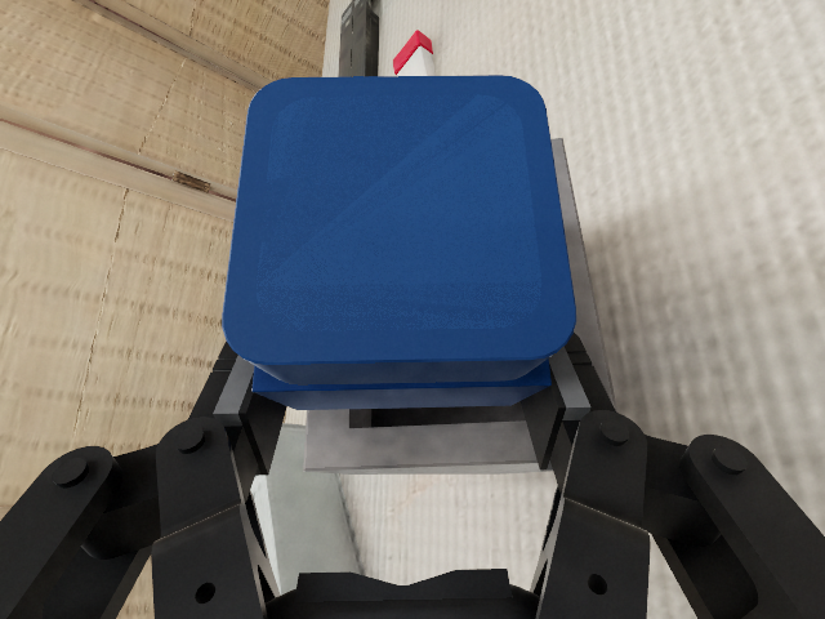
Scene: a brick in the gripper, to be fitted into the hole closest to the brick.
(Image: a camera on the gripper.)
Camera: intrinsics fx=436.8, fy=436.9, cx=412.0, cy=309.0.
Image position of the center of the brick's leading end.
[403, 305]
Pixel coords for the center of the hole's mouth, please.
[445, 325]
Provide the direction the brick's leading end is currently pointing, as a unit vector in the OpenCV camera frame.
[0.00, 0.32, 0.95]
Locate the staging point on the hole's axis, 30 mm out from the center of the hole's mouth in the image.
[440, 289]
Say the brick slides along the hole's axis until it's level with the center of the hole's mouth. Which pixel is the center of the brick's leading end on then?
[408, 319]
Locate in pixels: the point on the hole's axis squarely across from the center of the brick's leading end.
[443, 312]
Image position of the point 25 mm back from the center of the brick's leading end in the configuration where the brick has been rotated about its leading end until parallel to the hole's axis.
[390, 269]
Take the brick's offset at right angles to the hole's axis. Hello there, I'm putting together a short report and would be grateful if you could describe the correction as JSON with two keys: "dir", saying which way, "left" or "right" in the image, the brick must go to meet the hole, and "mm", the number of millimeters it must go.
{"dir": "right", "mm": 12}
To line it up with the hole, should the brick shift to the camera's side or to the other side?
the camera's side
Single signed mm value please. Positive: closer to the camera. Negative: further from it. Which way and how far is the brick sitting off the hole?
-5
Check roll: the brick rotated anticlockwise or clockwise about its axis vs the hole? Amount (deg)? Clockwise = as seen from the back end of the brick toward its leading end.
1° clockwise
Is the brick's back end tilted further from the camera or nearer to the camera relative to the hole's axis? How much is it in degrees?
4° nearer
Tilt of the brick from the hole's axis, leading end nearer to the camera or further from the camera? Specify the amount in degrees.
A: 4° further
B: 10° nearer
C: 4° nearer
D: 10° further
A
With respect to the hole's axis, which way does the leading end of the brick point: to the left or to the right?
left
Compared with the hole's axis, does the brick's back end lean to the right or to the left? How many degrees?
6° right
